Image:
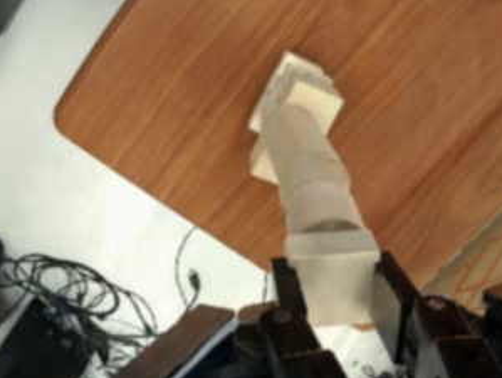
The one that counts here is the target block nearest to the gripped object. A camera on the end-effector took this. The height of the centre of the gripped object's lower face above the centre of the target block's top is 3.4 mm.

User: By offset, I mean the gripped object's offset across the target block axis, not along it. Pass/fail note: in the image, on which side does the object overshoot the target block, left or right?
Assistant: Left
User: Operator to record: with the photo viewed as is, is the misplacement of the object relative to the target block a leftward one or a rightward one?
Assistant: Leftward
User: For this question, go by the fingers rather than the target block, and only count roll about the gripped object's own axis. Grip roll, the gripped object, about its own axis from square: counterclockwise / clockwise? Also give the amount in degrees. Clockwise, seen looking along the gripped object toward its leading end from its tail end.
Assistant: Counterclockwise, 1°
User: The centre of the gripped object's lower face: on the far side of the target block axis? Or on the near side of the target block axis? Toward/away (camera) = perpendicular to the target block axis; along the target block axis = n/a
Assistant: Far side
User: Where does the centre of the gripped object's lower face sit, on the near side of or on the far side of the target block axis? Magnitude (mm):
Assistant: Far side, 2.3 mm
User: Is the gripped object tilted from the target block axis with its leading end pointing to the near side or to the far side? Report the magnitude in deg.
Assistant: Near side, 1°
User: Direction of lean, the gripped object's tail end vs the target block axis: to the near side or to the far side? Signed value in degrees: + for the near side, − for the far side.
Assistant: -1
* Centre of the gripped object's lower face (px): (326, 267)
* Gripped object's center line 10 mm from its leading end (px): (331, 284)
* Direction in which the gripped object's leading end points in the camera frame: [-0.09, -0.51, 0.86]
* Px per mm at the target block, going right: 2.8
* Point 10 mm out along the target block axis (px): (335, 270)
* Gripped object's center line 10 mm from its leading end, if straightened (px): (330, 284)
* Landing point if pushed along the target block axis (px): (325, 261)
